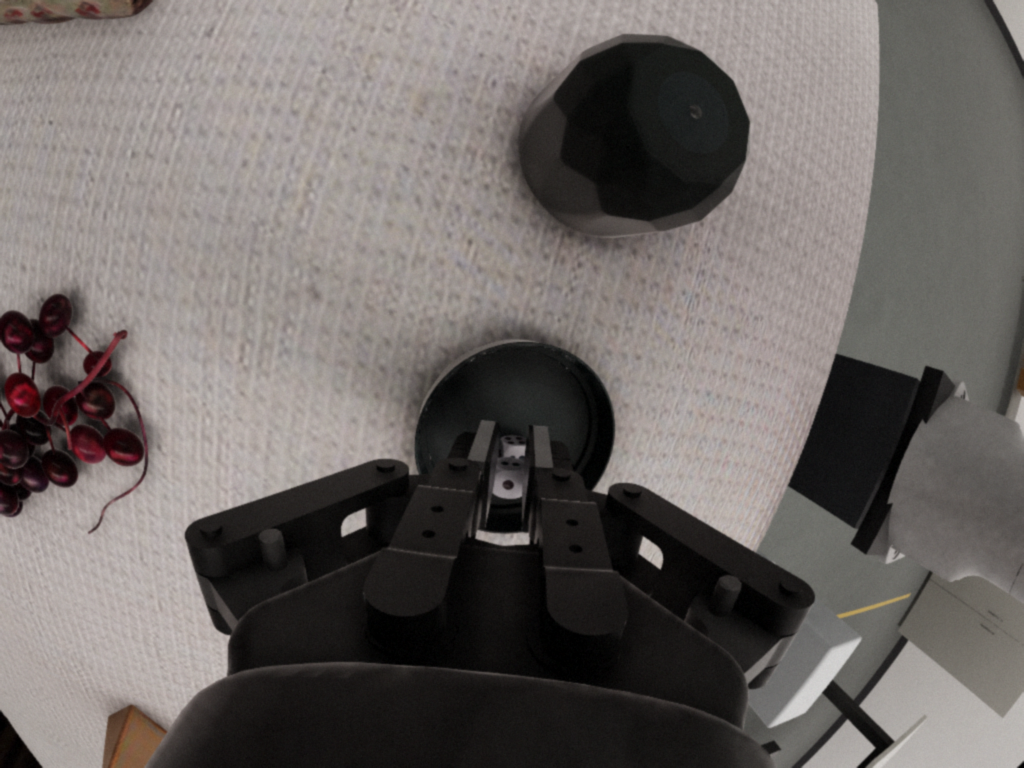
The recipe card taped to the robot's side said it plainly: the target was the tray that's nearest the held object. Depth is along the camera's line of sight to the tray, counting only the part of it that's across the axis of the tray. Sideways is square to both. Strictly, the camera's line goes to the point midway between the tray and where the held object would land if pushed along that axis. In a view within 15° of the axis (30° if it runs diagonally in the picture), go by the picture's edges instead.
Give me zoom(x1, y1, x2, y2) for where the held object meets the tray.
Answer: zoom(290, 280, 700, 690)
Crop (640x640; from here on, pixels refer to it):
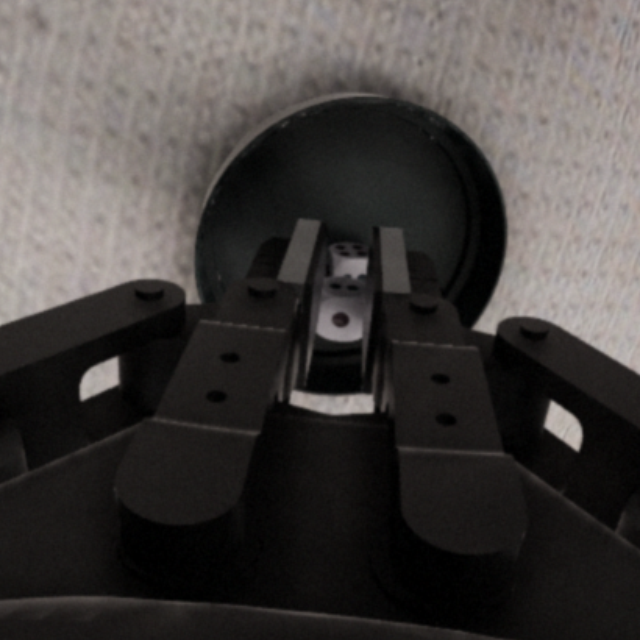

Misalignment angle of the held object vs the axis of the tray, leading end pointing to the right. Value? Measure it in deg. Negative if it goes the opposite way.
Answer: +15

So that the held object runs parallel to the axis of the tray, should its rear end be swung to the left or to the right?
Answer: right

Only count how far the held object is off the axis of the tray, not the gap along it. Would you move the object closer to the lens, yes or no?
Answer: Yes

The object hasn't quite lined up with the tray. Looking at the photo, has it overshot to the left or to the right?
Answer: It has overshot to the left.

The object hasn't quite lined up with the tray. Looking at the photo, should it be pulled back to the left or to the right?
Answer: It should be pulled back to the right.

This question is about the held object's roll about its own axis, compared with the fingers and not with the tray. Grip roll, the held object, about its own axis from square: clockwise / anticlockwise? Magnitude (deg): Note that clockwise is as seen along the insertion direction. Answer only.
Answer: 0°

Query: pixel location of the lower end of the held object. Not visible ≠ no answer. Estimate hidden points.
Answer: (342, 297)

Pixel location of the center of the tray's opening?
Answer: (359, 259)

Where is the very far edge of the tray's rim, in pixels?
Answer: (423, 368)

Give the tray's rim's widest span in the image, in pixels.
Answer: 313 px

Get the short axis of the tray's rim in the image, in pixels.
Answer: 279 px

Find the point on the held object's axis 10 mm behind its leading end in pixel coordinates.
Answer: (340, 317)

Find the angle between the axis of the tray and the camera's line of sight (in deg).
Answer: 27°

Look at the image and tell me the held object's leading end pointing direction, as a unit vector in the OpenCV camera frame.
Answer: [0.04, -0.28, 0.96]

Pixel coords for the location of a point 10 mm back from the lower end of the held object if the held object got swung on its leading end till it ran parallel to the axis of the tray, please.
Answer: (353, 316)

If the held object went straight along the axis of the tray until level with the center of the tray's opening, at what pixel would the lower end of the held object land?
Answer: (337, 287)
